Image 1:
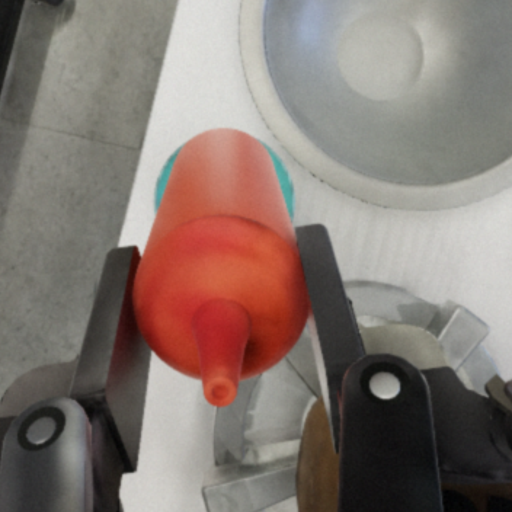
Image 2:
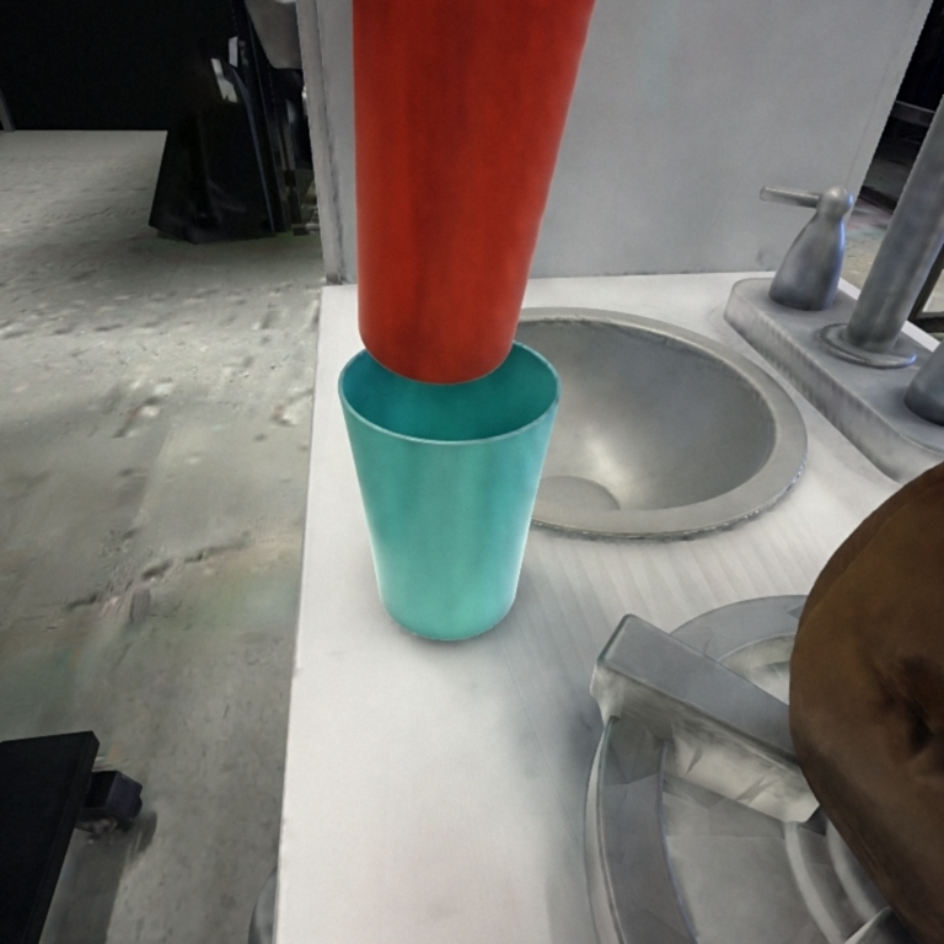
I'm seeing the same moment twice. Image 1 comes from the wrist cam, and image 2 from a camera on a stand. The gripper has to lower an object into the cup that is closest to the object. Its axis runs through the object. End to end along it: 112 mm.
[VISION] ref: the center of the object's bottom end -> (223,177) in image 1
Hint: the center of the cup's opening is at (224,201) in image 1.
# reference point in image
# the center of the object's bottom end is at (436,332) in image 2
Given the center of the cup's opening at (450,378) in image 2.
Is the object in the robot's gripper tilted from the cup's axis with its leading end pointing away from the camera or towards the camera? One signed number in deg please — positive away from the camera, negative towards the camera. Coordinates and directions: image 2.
+15
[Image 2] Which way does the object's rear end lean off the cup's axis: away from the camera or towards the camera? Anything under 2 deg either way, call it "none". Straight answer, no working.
Towards
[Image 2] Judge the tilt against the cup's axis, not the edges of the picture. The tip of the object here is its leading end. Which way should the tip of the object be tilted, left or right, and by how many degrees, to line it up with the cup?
Right, 5 degrees
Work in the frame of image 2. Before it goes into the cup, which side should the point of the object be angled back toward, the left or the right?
It should be angled back toward the right.
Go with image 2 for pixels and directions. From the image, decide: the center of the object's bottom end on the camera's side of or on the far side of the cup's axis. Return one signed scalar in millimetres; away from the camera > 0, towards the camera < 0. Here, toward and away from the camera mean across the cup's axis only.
+7.9
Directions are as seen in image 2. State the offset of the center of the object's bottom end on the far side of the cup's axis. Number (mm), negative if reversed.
+7.9
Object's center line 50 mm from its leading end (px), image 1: (222,234)
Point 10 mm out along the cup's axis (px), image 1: (224,203)
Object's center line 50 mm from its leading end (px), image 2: (462,95)
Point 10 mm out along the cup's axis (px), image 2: (450,337)
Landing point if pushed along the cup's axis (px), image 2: (436,361)
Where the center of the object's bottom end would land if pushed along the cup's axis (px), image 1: (223,176)
